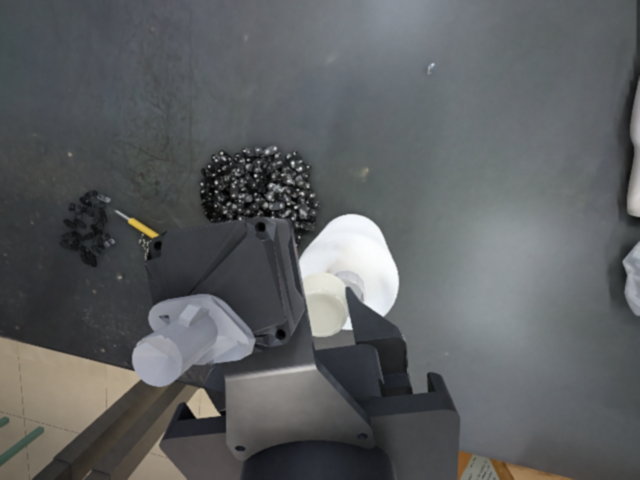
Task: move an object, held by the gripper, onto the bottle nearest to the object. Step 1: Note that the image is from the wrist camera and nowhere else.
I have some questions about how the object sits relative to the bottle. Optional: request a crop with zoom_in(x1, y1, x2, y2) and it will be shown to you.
zoom_in(260, 220, 410, 370)
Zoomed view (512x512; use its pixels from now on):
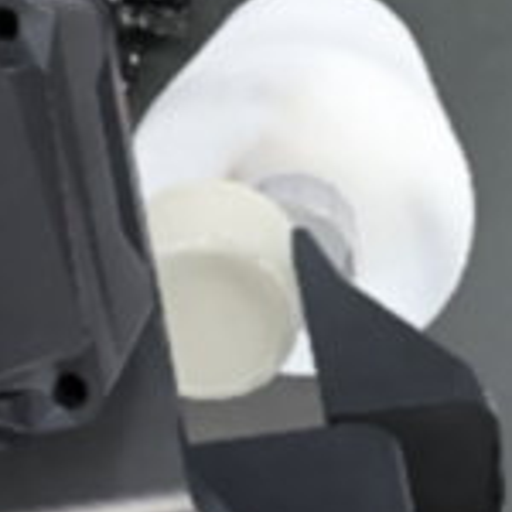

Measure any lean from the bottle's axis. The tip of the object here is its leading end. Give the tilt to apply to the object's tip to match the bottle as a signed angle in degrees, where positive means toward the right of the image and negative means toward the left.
+5.7°

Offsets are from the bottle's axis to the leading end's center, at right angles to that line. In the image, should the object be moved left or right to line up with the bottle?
Right

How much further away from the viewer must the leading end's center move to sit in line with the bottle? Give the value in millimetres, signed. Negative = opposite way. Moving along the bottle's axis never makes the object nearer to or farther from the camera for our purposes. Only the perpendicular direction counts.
1.6

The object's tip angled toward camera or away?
toward

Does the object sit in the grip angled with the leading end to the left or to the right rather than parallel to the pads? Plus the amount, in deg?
Right, 0.1 degrees

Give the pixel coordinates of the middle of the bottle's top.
(290, 266)

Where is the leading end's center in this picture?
(210, 260)

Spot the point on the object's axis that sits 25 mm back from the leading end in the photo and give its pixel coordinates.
(205, 323)

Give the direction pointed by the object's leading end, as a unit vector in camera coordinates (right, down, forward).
[0.05, -0.29, 0.95]

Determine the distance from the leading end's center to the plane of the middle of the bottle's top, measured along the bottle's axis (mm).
10.1 mm

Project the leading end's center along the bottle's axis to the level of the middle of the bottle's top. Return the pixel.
(216, 243)

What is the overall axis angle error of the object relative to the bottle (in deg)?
7.5 degrees
